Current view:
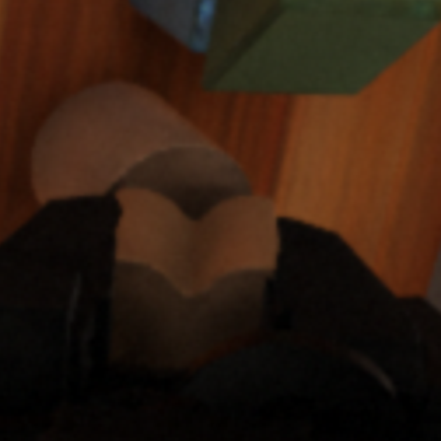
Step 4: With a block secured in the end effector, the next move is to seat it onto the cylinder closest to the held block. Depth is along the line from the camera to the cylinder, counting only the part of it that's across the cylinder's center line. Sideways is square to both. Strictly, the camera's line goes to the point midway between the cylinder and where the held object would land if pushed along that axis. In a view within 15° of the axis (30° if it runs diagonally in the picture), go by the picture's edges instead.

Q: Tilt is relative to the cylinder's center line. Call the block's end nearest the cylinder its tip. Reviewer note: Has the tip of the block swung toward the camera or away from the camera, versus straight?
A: The tip has swung 19° away from the camera.
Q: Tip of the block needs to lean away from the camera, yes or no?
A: No
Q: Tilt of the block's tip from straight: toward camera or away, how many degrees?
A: Away, 19°
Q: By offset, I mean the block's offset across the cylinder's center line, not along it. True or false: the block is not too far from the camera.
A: False
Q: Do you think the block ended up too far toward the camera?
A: No
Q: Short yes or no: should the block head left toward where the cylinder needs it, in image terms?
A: No
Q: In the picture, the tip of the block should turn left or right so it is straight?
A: left
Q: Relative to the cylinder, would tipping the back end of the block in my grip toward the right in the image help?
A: Yes
